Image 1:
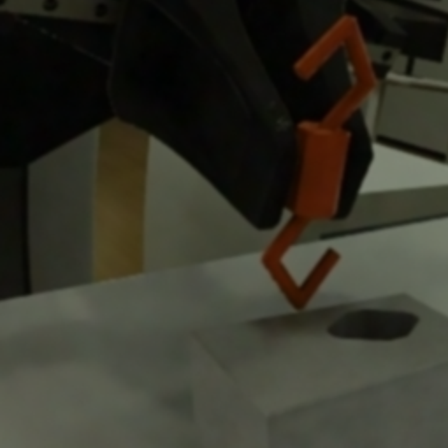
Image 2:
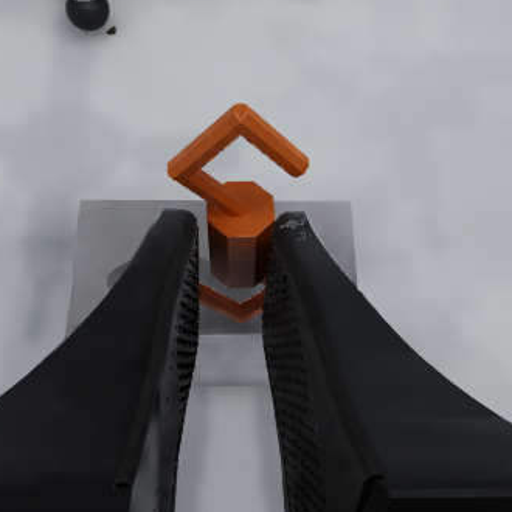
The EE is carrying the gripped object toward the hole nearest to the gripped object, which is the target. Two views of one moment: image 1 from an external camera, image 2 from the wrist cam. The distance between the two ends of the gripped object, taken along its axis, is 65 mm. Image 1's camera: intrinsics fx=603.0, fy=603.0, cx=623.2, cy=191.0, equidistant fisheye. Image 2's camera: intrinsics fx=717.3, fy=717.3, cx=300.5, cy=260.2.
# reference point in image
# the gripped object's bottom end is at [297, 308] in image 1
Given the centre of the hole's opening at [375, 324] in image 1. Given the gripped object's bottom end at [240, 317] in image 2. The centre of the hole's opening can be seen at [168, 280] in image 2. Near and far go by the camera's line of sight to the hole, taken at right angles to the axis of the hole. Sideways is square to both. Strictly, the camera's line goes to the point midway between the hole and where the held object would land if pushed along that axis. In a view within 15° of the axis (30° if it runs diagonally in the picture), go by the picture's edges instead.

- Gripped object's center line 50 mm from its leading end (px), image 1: [332, 88]
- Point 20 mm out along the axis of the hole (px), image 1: [385, 243]
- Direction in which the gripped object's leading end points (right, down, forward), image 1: [-0.28, 0.95, 0.16]
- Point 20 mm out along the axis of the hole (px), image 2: [159, 237]
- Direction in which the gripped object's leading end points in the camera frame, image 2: [-0.07, 0.50, 0.86]
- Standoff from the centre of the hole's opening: 2 mm
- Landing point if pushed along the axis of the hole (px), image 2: [240, 321]
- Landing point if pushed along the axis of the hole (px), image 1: [297, 318]
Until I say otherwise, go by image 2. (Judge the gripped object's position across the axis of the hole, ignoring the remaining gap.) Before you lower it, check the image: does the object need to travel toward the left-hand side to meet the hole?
Yes
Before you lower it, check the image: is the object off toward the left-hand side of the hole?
No
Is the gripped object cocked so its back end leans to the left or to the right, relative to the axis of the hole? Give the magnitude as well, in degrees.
Right, 1°
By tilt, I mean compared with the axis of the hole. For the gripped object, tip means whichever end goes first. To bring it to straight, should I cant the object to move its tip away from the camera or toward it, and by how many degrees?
Tip away from the camera, 3°
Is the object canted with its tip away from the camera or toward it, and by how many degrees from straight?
Tip toward the camera, 3°
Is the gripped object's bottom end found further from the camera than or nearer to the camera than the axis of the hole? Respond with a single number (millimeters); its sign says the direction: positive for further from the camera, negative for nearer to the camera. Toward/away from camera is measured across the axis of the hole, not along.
-12
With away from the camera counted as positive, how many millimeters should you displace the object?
12 mm
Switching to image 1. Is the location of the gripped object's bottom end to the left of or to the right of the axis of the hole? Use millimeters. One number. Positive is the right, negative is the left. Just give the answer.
-19
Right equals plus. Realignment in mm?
19 mm
